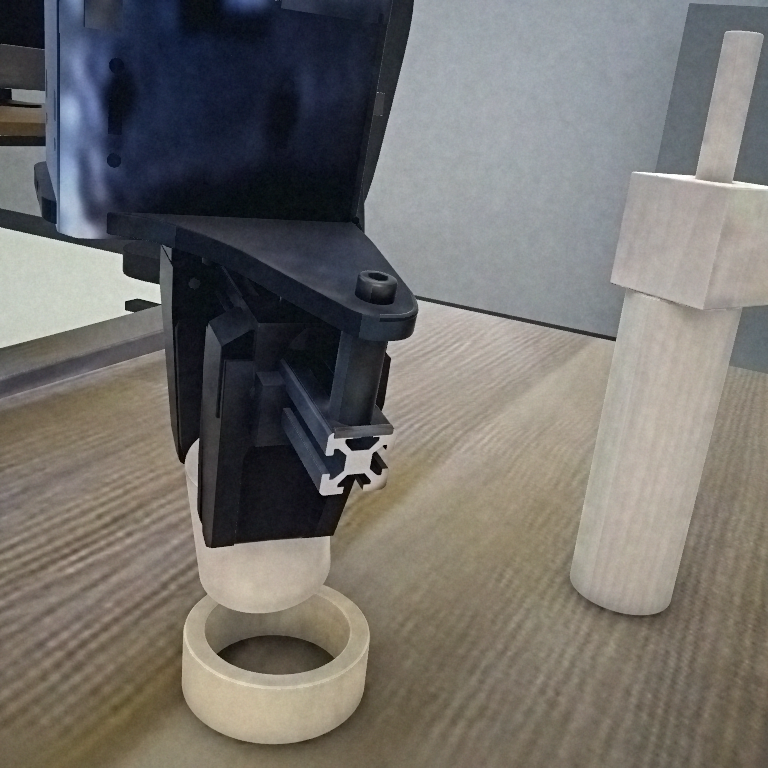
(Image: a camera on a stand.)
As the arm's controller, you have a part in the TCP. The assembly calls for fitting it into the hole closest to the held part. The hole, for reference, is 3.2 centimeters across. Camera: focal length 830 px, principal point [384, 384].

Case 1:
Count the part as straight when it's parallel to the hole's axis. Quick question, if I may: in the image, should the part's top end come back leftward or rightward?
It should come back 6° rightward.
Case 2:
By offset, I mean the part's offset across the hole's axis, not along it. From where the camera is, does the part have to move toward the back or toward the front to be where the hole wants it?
front
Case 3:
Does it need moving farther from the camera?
No.
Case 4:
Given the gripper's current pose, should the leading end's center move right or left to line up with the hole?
right
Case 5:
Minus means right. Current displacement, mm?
3.8 mm
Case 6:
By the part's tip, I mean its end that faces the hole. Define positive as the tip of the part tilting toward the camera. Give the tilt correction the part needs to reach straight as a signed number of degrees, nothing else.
12
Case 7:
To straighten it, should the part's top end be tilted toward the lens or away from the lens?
Away from the lens, 12 degrees.
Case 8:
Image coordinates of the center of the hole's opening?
[278, 625]
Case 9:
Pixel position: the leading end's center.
[265, 565]
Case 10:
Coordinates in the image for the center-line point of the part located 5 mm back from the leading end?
[264, 548]
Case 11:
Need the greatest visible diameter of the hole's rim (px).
146 px
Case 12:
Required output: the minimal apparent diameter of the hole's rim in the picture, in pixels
88 px
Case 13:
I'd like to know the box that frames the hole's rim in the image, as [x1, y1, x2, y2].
[204, 585, 350, 672]
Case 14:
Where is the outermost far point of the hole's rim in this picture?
[280, 584]
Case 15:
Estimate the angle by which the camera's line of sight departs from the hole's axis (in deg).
55°
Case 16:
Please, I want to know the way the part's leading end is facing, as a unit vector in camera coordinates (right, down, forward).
[-0.01, 0.85, 0.52]
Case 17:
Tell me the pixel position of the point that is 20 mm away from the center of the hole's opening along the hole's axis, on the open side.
[284, 547]
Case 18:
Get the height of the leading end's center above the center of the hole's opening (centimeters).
1.32 cm
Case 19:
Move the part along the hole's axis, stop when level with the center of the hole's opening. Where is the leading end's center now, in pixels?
[262, 614]
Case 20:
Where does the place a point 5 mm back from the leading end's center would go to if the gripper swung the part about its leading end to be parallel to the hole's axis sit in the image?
[266, 545]
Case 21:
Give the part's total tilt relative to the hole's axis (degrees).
14°
